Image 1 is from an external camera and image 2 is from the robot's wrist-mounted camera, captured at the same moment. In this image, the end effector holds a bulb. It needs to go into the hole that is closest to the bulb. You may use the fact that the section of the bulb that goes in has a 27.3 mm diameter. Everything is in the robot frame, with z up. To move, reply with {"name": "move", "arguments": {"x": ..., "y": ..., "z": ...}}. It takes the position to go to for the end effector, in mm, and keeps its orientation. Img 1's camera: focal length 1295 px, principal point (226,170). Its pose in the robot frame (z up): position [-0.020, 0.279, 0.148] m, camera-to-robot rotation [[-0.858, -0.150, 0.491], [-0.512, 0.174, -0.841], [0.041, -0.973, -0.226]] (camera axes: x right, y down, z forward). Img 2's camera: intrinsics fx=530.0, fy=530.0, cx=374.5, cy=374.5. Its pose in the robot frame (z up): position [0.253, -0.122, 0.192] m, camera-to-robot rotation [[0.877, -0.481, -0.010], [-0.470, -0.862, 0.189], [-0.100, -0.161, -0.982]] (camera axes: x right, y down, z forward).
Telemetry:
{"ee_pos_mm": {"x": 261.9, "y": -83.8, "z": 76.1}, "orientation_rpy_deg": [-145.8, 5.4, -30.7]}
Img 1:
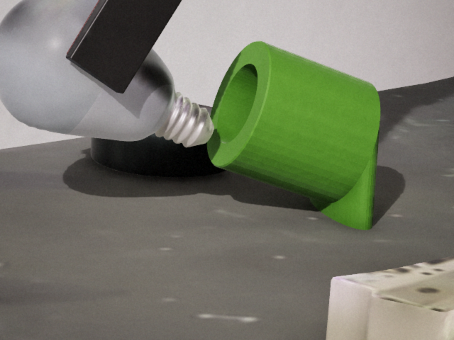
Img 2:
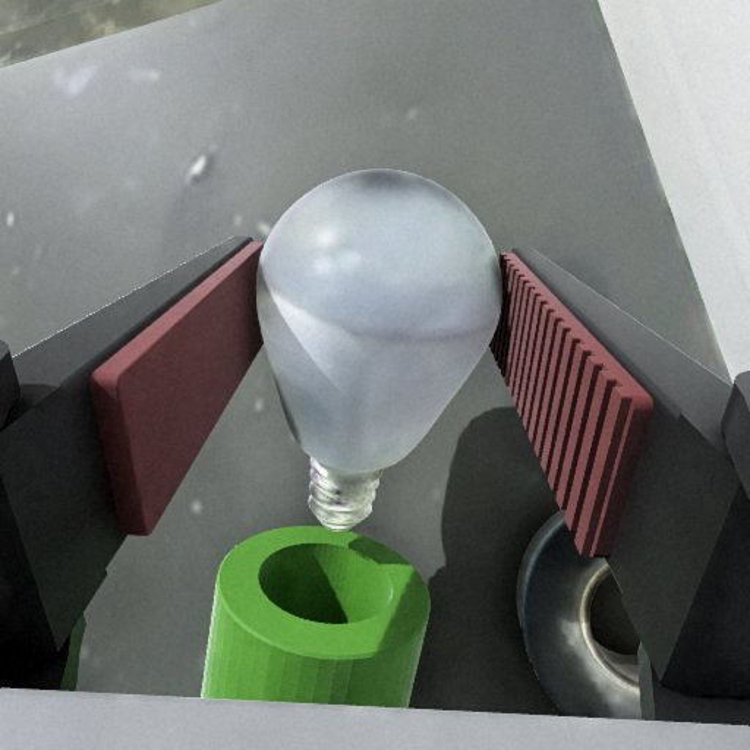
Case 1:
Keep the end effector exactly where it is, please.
{"name": "move", "arguments": {"x": 261.9, "y": -83.8, "z": 76.1}}
